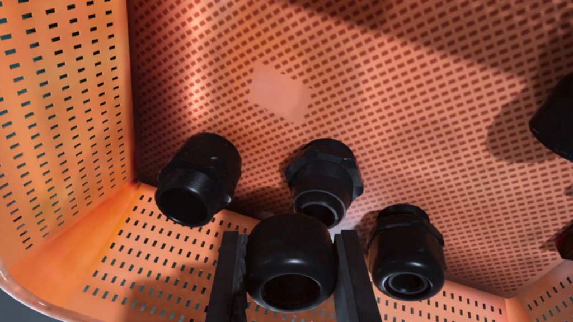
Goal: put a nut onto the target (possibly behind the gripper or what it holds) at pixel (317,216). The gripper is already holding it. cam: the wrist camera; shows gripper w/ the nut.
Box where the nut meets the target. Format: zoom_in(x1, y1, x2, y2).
zoom_in(230, 130, 390, 290)
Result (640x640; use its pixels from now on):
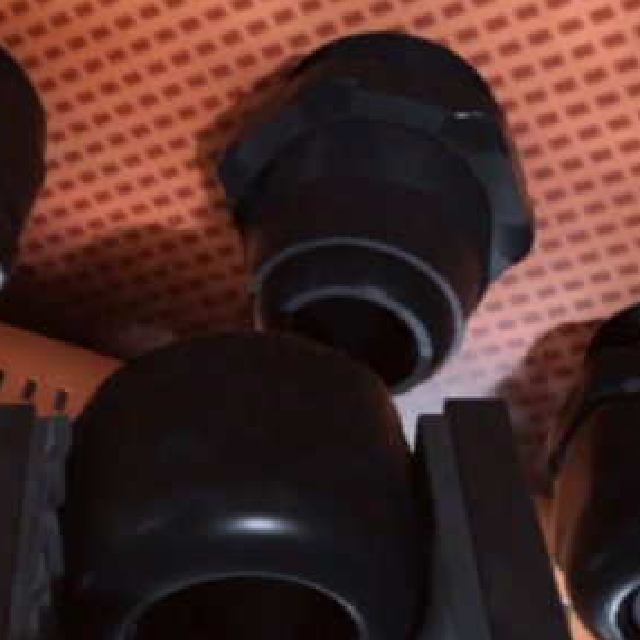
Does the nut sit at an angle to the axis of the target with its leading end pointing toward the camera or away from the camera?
Away
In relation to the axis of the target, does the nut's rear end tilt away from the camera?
No
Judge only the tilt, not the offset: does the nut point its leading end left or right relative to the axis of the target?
Left
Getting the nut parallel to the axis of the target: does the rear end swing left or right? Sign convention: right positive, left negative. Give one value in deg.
-12
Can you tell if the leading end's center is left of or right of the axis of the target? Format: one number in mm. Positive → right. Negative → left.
-11
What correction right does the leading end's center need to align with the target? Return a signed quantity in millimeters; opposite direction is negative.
11
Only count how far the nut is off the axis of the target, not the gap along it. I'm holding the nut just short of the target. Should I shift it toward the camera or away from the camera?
I should shift it toward the camera.
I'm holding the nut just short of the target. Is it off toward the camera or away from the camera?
It's off away from the camera.
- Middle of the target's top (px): (349,346)
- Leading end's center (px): (238,446)
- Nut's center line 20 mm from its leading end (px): (243,594)
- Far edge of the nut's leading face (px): (221,550)
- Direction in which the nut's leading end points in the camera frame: [-0.02, -0.58, 0.81]
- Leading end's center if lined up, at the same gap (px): (332,447)
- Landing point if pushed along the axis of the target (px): (261,346)
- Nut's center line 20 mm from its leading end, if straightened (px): (202,596)
